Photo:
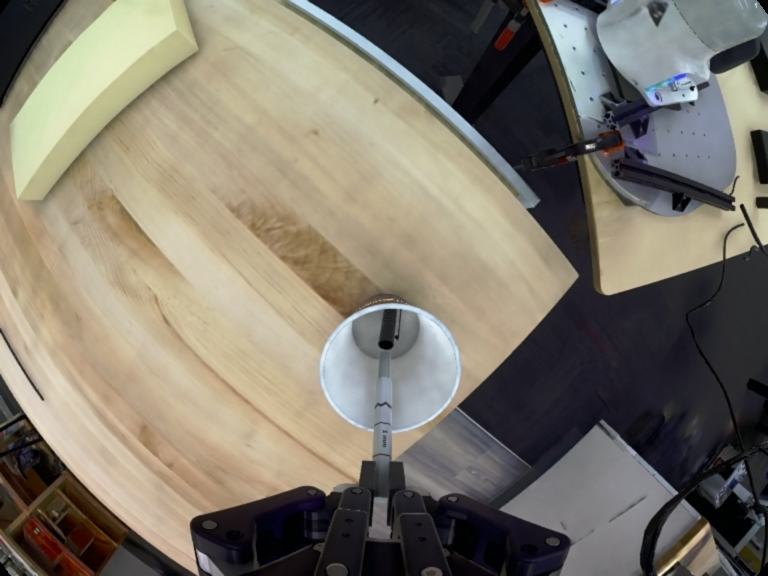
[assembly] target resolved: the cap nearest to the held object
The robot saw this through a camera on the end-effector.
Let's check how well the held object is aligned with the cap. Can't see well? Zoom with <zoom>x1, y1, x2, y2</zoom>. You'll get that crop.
<zoom>330, 330, 430, 430</zoom>
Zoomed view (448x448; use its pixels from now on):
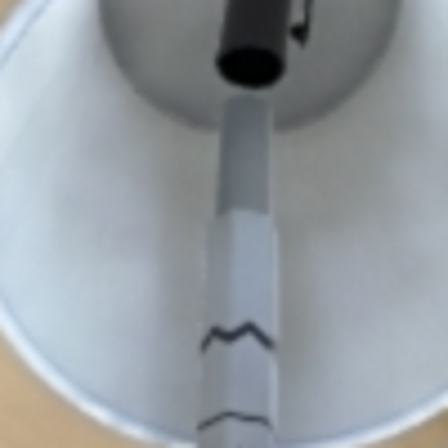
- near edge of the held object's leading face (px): (247,94)
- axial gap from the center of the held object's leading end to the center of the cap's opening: 8 mm
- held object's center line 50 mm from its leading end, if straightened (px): (209,377)
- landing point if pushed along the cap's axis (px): (250,75)
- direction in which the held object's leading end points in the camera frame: [0.02, -0.53, 0.85]
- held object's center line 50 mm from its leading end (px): (239,352)
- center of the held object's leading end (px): (245,113)
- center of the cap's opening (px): (250,67)
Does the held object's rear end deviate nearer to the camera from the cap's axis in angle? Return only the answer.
yes
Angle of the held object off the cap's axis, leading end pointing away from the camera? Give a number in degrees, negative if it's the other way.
+9
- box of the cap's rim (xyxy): [220, 48, 280, 86]
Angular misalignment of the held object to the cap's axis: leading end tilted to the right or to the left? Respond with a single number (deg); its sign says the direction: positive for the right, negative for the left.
-4
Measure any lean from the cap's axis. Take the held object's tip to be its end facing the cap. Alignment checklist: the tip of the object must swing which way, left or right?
right
